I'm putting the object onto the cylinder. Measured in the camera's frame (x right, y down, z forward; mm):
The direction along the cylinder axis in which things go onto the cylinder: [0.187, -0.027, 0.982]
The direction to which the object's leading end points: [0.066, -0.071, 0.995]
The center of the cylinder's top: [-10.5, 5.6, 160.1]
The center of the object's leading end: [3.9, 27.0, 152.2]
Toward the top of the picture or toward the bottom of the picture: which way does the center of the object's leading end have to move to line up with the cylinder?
up

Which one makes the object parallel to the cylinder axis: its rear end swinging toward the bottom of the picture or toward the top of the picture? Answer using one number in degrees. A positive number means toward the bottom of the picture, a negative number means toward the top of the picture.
-2.5

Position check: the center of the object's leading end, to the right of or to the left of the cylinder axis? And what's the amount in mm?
15.7 mm right

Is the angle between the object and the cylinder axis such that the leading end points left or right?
left
